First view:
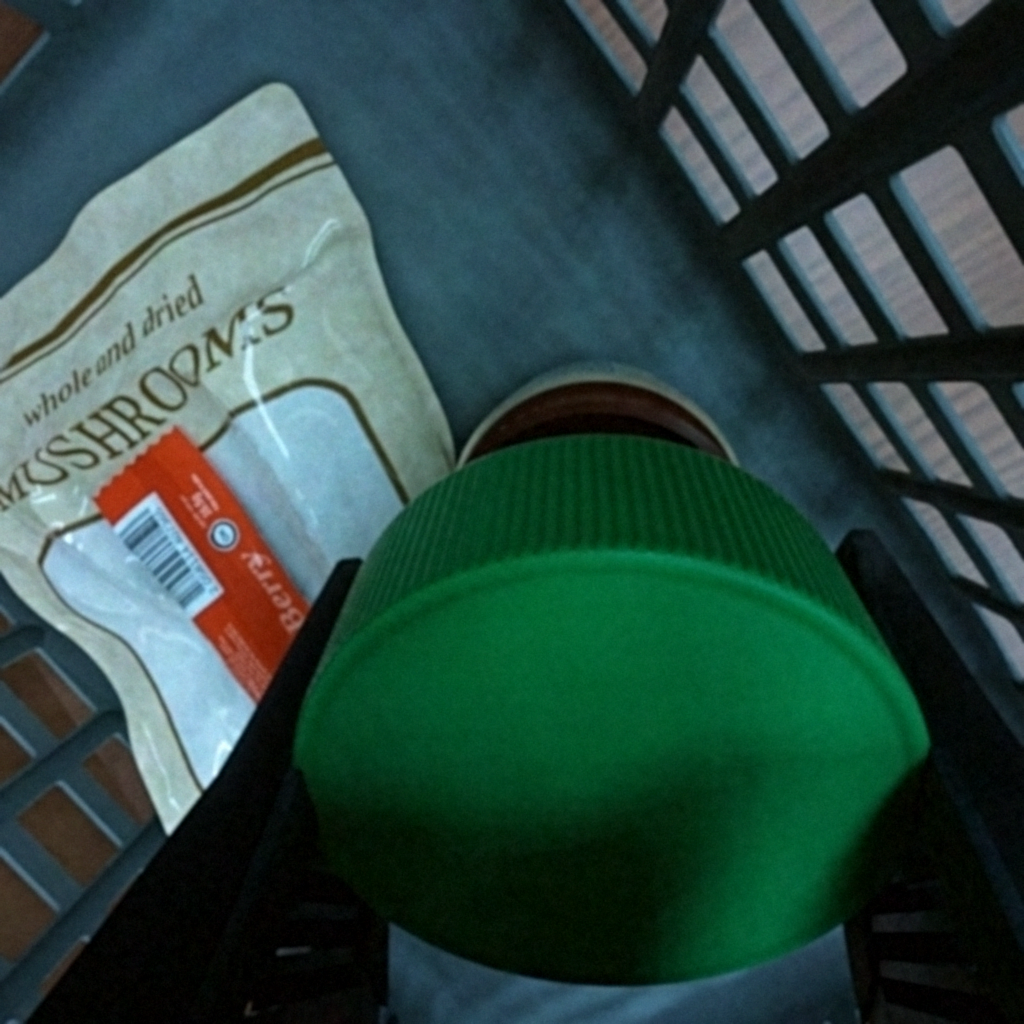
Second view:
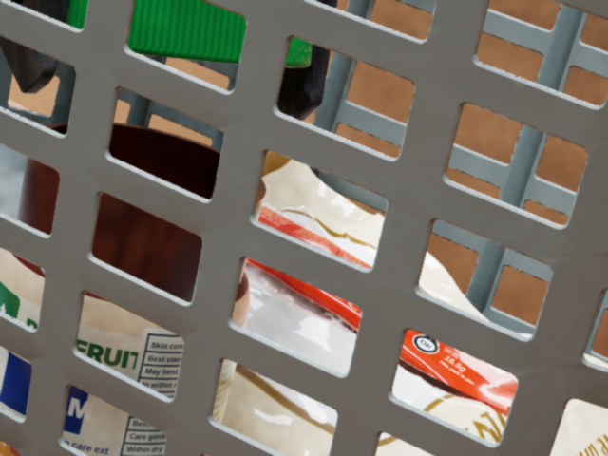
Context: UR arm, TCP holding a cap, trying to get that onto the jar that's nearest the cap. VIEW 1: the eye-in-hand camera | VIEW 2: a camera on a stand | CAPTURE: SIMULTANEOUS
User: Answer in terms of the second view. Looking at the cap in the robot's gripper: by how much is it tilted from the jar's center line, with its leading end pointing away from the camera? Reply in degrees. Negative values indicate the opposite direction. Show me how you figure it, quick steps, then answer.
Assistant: If it were straight, the cap would be seen about 75° from end-on
It's seen about 87° from end-on
Its rear end leans 87 - 75 = 12° further from the camera, so its leading end points nearer to the camera
So: -12

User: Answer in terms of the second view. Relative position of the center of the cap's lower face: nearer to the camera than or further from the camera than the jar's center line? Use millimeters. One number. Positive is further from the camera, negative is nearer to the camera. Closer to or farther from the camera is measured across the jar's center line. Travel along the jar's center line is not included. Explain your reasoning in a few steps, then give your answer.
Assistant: The second view: leading end at (170, 51), jar at (149, 162)
The first view: leading end at (591, 663), jar at (594, 569)
Let g be the gap along the axis, d the offset away from the second view's camera, and s the offset to the right in the second view
s ≈ -1.1 mm
In the second view it looks 27.2 mm out along the axis: 0.95 g + 0.32 d = 27.2
In the first view it looks 12.8 mm out along the axis: 0.32 g + 0.87 d - 0.37 s = 12.8
Solving: g = 27.2 mm, d = 4.2 mm
So: 4.2

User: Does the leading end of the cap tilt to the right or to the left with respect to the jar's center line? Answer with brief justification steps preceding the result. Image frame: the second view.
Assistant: Leading end at (170, 51)
10 mm back along its center line: (174, 9)
If it were straight, that would be at (179, 11)
The difference has a component of 5.0 px to the left
At about 4.2 px/mm, that's 5.0 / 4.2 = 1.2 mm
Its rear end leans asin(1.2 / 10) = 7° that way, so its leading end points to the right
So: right
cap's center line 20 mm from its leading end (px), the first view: (597, 782)
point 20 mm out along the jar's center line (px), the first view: (595, 614)
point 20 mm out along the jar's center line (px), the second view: (167, 85)
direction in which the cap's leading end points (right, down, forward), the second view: [-0.11, 0.99, 0.13]
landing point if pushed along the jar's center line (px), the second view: (146, 156)
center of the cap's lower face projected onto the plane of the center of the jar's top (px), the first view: (591, 591)

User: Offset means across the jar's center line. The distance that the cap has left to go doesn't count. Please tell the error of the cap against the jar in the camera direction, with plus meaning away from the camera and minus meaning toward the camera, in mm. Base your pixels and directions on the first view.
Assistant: +4.1 mm

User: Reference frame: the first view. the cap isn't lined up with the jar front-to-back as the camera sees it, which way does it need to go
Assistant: forward, toward the camera
